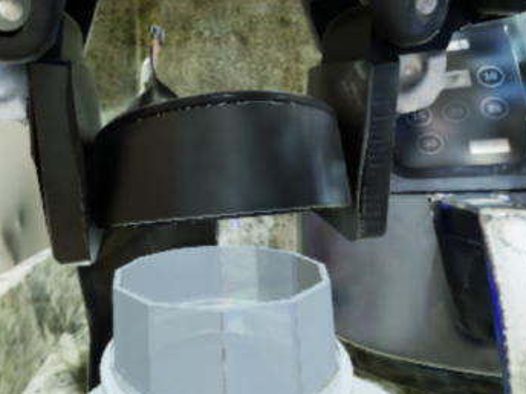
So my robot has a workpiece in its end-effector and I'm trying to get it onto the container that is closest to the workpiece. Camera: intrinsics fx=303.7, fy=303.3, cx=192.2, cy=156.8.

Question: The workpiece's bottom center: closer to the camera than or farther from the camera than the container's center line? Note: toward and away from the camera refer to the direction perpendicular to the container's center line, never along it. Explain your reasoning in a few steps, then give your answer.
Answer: Bottom at (219, 218), container at (217, 267)
Gap along the axis ≈ 11.9 mm
Pushed straight on, it lands at (222, 271)
Its miss has a component of 4.5 px closer to the camera
Scale that way ≈ 1.23 px/mm
Offset = 4.5 / 1.23 = 3.7 mm
So: closer

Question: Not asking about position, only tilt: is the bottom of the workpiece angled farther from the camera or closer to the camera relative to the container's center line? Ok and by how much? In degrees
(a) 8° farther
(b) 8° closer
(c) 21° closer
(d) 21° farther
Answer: b

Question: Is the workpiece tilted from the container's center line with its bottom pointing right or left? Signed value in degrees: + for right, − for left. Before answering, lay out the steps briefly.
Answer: Bottom at (219, 218)
10 mm back along its center line: (215, 175)
If it were straight, that would be at (217, 175)
The difference has a component of 2.2 px left
At about 4.26 px/mm, that's 2.2 / 4.26 = 0.5 mm
Its tail end leans asin(0.5 / 10) = 3° that way, so its bottom points right
So: 3

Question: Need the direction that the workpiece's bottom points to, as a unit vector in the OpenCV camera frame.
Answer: [0.08, 0.97, -0.22]

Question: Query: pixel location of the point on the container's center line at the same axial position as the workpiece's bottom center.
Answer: (214, 216)
